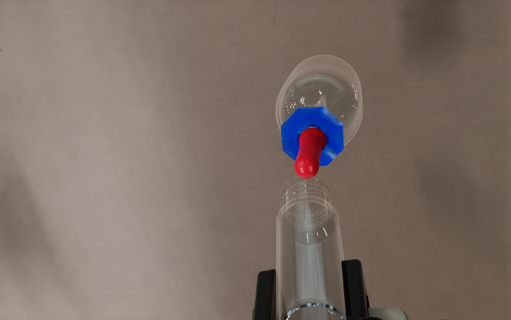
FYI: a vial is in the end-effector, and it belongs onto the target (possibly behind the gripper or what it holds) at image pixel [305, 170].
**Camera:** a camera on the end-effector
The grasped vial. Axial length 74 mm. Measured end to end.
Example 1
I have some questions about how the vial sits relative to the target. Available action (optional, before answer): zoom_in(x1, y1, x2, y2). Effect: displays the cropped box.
zoom_in(240, 140, 360, 260)
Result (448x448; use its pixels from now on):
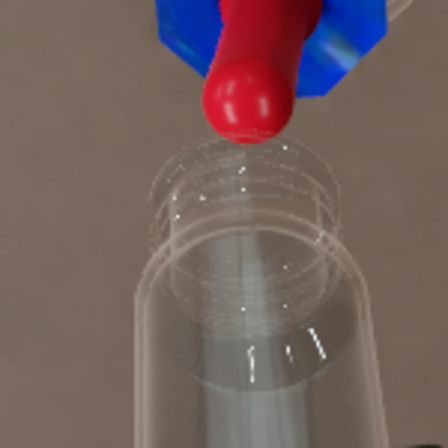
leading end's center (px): (243, 201)
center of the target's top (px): (244, 114)
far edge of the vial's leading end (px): (223, 272)
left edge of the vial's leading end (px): (149, 191)
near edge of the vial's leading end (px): (264, 127)
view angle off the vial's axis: 40°
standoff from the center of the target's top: 30.0 mm
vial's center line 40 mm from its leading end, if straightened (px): (206, 373)
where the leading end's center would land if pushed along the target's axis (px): (265, 102)
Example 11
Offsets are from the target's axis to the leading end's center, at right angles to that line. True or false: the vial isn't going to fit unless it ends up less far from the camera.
False
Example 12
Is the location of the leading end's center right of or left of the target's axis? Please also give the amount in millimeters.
right, 2.4 mm
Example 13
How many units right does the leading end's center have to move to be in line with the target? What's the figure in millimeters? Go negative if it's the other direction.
-2.4
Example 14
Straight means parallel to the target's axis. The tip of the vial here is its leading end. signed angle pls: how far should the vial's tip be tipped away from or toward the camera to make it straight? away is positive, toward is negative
+12°
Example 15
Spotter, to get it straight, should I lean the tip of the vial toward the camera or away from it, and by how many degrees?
Away from the camera, 12°
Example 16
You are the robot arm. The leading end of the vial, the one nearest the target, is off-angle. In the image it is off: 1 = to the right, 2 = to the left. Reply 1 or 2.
2
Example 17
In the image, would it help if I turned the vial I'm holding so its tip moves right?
Yes
